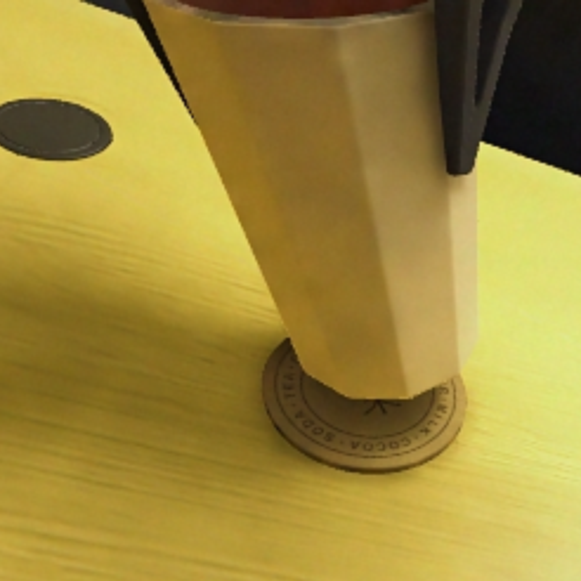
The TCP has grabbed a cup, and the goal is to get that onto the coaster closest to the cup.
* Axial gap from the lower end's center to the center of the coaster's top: 24 mm

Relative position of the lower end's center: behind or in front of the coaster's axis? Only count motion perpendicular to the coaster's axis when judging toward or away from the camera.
Behind
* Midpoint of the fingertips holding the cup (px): (334, 153)
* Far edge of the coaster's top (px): (368, 316)
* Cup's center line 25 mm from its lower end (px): (377, 285)
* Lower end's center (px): (389, 341)
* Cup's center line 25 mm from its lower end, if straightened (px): (389, 289)

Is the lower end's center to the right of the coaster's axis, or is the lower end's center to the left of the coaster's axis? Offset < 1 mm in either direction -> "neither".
Right

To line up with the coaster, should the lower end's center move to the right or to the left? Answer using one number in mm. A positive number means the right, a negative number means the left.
-10

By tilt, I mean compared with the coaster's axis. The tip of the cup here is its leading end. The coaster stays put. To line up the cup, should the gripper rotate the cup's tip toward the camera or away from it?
Rotate the tip 6° away from the camera.

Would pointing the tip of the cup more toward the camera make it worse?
Yes
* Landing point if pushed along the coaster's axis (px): (389, 380)
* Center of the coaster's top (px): (369, 386)
